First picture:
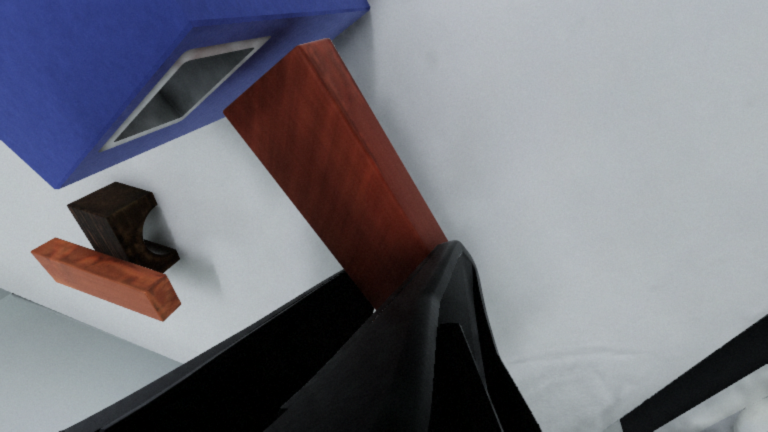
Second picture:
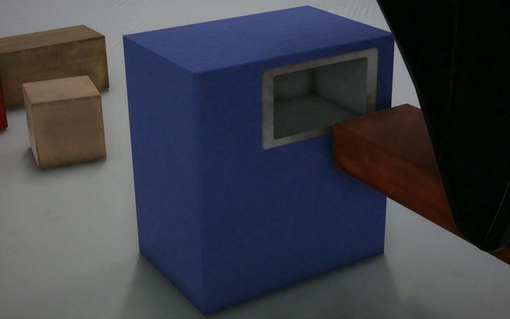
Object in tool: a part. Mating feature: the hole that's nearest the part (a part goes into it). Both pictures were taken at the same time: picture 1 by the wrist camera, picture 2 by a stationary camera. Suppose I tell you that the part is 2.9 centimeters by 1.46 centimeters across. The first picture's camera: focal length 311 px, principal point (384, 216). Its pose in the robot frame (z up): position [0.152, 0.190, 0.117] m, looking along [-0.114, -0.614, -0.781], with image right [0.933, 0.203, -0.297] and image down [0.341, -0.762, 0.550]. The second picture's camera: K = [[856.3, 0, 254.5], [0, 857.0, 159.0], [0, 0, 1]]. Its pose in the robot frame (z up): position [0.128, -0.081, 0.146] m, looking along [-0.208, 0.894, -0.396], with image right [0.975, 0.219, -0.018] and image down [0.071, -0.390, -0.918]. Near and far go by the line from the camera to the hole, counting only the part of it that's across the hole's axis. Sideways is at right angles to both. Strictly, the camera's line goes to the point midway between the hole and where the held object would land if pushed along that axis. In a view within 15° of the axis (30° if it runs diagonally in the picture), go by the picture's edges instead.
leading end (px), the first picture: (273, 74)
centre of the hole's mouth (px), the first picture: (183, 95)
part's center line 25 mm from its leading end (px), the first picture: (333, 162)
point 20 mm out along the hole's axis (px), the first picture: (243, 170)
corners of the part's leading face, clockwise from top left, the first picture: (219, 111), (297, 43), (330, 35), (257, 96)
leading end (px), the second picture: (370, 134)
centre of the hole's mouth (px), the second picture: (321, 97)
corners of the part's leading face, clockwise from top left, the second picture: (331, 122), (407, 102), (405, 145), (331, 167)
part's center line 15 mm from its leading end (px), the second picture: (402, 150)
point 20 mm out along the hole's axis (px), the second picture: (363, 117)
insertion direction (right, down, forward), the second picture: [-0.53, -0.33, 0.78]
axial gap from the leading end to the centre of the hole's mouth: 5.7 mm
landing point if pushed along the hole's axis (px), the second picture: (358, 128)
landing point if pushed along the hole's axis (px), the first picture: (257, 51)
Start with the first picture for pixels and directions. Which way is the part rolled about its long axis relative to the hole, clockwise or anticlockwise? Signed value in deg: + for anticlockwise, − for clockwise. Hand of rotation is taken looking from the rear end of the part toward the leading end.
1
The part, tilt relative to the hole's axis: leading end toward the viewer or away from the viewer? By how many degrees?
0 degrees
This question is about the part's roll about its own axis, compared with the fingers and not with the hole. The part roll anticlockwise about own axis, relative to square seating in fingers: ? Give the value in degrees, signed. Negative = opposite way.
1
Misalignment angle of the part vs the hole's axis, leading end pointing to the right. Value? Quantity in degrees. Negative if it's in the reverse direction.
0
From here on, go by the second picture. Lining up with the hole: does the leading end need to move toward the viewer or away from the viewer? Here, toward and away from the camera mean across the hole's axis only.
toward
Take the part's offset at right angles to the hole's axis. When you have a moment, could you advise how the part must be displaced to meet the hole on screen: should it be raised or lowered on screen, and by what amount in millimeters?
Raised, 3.8 mm
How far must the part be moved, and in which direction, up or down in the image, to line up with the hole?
3.8 mm up
